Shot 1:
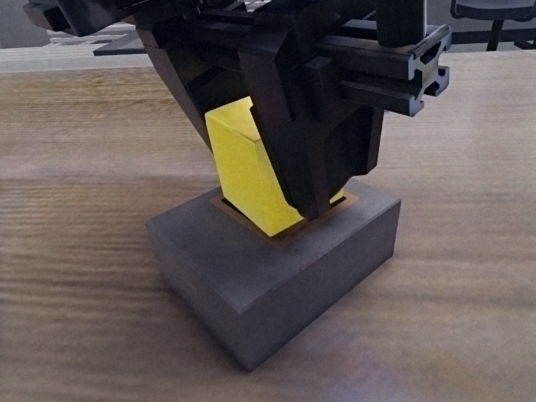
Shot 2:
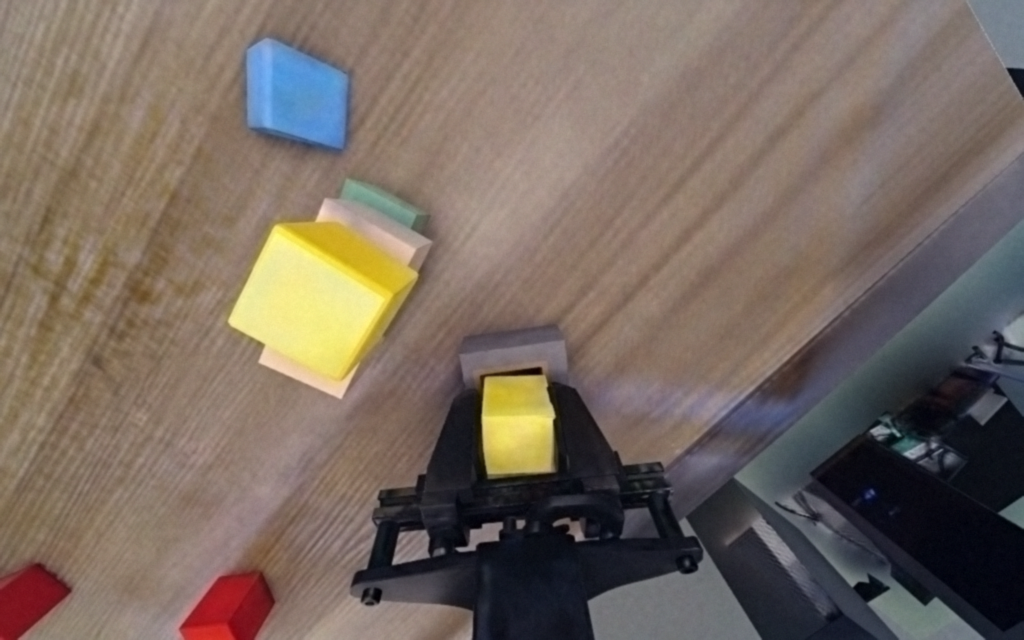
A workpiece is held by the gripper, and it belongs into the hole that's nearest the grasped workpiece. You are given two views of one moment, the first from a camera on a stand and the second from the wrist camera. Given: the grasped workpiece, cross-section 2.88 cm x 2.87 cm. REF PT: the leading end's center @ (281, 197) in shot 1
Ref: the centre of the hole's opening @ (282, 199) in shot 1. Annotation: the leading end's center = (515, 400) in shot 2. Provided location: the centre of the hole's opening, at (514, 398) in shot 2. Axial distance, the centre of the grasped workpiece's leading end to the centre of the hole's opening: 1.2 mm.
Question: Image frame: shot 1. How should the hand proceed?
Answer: Tilt the workpiece's back end 4 deg right, pivoting on its leading end. Roll it 7 deg counterclockwise, as seen from its back end. Shift the workpiece 0.6 mm away from the camera. Then push it straight in.
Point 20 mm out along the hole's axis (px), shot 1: (279, 144)
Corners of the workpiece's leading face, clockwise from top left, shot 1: (223, 197), (290, 165), (344, 197), (270, 238)
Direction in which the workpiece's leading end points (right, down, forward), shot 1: [0.13, 0.80, 0.58]
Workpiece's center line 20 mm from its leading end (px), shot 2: (517, 428)
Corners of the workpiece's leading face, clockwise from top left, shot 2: (484, 376), (545, 374), (543, 424), (486, 425)
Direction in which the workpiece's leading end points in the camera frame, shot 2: [-0.04, -0.37, 0.93]
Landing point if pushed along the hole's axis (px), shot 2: (515, 399)
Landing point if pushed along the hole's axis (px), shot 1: (281, 200)
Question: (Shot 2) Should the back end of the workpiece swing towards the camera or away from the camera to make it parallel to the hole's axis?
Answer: Towards
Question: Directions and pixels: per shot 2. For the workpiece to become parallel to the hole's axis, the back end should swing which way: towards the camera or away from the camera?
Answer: Towards
